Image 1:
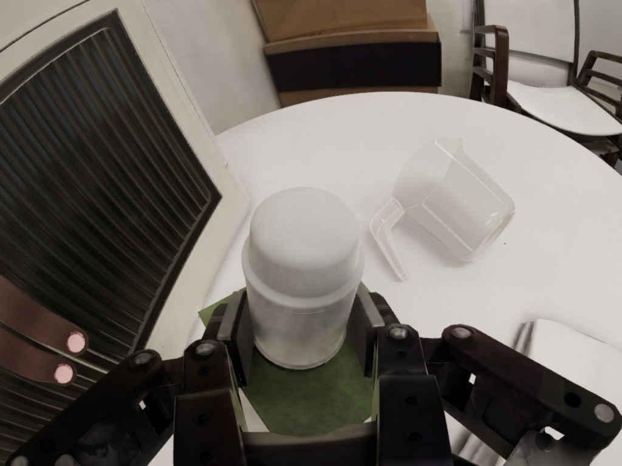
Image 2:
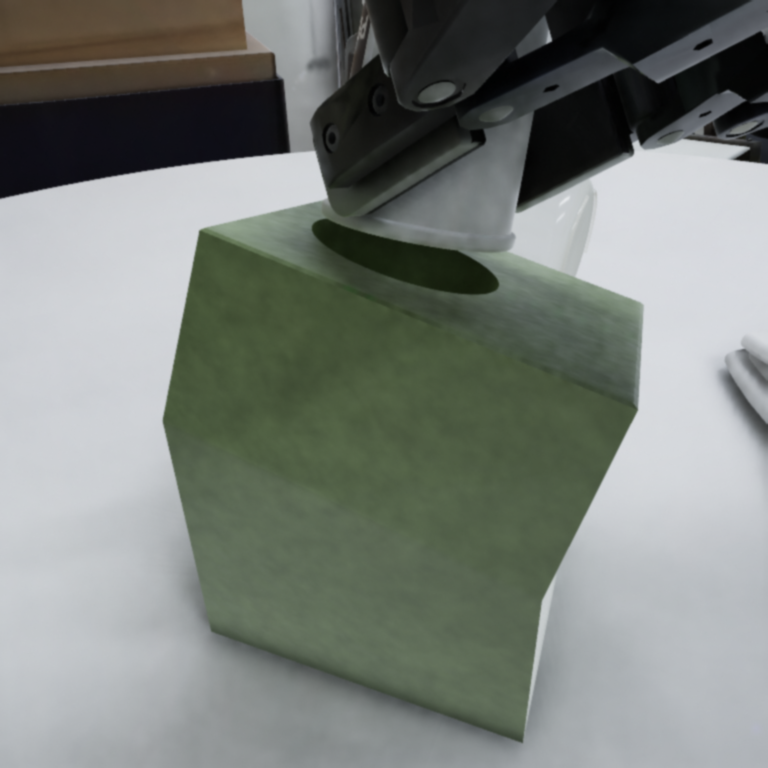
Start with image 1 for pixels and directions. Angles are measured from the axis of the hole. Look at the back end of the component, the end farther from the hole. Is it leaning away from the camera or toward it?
Away
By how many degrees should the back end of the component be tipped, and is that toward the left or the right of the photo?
3°, toward the right.
